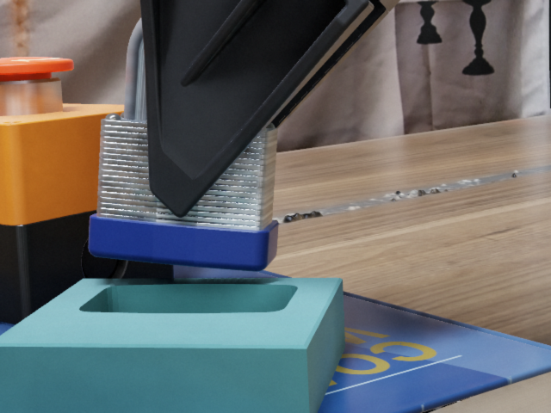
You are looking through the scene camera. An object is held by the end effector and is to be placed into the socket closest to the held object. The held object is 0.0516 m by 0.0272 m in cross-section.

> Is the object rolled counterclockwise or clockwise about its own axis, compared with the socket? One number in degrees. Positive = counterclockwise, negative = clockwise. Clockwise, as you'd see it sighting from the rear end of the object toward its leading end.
2
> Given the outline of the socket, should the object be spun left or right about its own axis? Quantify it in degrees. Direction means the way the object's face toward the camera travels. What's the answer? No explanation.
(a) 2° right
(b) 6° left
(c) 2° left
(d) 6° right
c
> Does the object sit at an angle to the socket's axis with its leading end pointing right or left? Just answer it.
left
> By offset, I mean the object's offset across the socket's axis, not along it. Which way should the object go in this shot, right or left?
It should go right.
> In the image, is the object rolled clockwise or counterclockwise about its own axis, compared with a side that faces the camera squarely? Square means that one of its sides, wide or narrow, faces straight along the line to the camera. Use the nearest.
clockwise
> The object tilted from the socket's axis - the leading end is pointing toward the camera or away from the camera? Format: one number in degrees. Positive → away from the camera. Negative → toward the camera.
-2
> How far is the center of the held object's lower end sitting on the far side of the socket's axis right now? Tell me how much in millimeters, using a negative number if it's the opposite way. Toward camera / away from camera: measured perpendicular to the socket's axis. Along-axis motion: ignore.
25
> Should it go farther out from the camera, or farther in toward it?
Farther in toward the camera, 25 mm.
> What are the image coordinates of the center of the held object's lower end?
(183, 258)
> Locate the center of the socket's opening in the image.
(190, 297)
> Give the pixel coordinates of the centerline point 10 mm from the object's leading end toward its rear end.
(185, 224)
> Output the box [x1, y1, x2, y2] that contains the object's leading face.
[83, 243, 278, 274]
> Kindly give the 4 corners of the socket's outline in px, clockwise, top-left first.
(72, 313), (110, 284), (301, 283), (281, 313)
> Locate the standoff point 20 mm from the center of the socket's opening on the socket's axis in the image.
(185, 224)
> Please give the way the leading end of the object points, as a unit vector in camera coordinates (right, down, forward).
[-0.06, 0.99, 0.13]
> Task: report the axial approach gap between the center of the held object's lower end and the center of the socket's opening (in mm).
5
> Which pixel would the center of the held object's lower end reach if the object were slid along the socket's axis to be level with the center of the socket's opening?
(184, 276)
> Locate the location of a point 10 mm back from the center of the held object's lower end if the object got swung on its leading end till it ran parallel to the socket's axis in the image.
(181, 224)
